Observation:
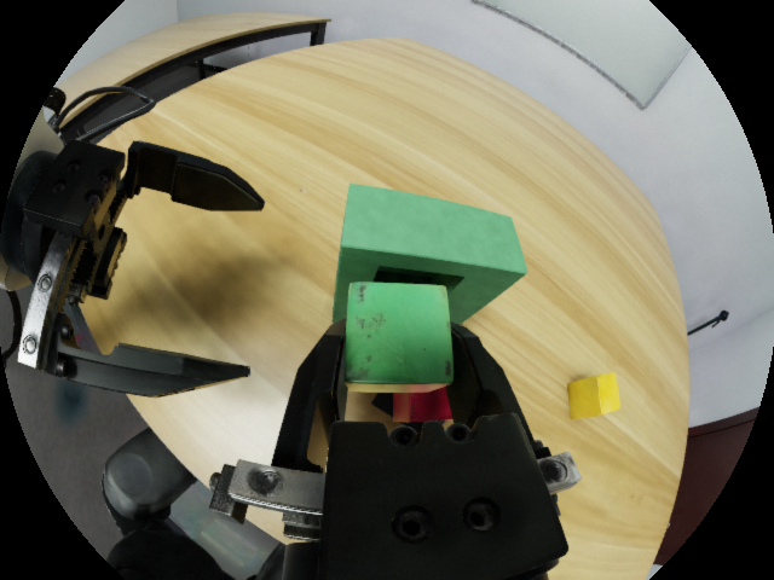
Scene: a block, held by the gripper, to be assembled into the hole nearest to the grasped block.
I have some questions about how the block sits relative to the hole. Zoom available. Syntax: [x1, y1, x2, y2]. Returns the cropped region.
[270, 140, 550, 420]
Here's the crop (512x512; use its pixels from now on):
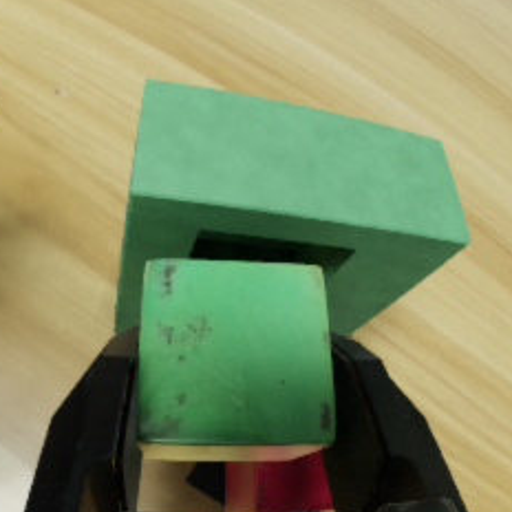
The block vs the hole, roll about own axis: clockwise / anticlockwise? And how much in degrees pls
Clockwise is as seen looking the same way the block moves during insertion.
8° anticlockwise
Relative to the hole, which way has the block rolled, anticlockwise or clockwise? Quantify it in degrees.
8° anticlockwise
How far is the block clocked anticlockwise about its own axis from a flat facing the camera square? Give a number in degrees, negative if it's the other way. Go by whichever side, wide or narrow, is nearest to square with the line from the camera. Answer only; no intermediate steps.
-7
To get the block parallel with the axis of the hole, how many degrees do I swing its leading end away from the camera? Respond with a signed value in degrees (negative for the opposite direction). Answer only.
0
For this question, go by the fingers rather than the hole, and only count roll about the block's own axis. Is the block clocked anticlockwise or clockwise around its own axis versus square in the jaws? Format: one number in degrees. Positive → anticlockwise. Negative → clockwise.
-2
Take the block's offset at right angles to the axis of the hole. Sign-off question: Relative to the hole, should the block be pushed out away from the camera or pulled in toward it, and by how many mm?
Out away from the camera, 17.9 mm
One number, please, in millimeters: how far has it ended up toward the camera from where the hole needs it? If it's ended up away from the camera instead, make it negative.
+17.9 mm
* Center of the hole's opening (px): (258, 276)
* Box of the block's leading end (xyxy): [144, 256, 324, 325]
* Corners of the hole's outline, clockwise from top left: (199, 229), (358, 249), (299, 309), (172, 298)
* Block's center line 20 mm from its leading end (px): (227, 373)
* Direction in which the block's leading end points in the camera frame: [0.00, -0.90, 0.44]
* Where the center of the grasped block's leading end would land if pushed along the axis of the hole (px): (225, 247)
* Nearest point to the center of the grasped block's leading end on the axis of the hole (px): (259, 320)
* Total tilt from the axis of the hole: 0°
